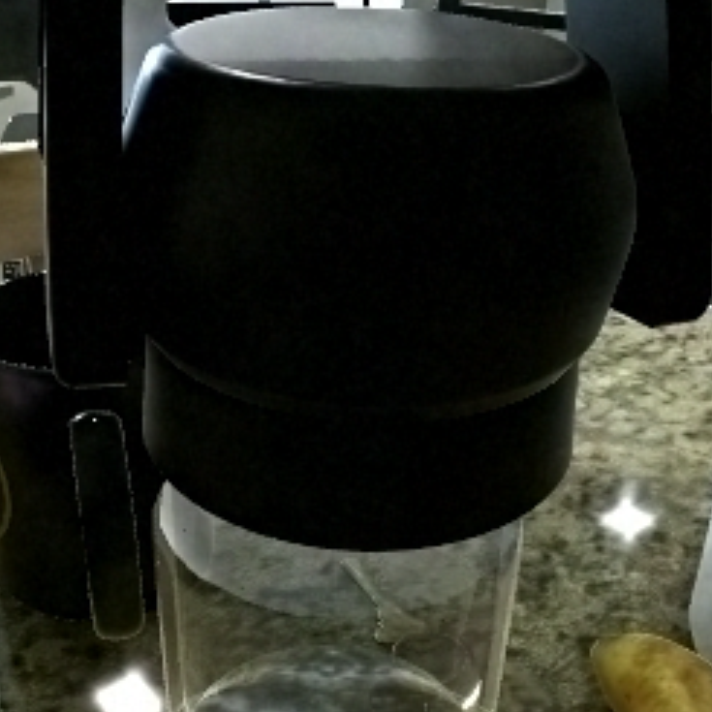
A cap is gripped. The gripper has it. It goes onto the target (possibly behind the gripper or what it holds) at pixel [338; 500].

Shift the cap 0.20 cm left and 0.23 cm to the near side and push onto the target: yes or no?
No. That move goes the wrong way. Move the cap 0.20 cm left and 0.23 cm to the far side. Then guide it straight on.
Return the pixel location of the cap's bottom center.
(358, 420)
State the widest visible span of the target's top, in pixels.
357 px
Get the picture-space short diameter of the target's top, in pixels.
207 px
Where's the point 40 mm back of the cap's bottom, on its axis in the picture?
(378, 62)
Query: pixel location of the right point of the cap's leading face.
(570, 428)
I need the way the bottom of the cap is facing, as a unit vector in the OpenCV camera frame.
[-0.04, 0.91, 0.40]
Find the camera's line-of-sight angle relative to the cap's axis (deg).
59°
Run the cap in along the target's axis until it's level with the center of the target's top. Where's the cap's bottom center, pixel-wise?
(354, 511)
